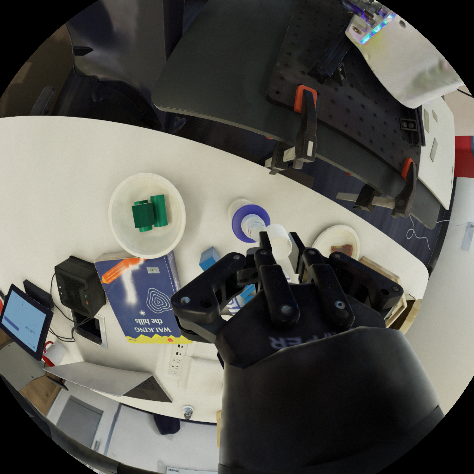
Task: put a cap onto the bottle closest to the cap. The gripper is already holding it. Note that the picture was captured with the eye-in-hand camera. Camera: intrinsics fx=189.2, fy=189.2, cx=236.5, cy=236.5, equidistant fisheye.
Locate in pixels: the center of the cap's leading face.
x=274, y=235

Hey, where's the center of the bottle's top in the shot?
x=259, y=234

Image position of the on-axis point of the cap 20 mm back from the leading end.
x=277, y=243

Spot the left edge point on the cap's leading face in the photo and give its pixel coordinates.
x=262, y=235

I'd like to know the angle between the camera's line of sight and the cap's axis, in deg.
22

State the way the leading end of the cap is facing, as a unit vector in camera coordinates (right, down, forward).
[0.03, -0.34, 0.94]

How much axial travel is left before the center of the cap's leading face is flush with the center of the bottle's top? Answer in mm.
Can't tell exactly from this far: probably 2 to 23 mm. A closer look would help.

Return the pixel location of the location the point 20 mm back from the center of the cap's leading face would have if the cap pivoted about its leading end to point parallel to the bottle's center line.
x=280, y=241

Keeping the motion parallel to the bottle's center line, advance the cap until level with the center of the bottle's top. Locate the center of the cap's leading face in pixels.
x=271, y=233
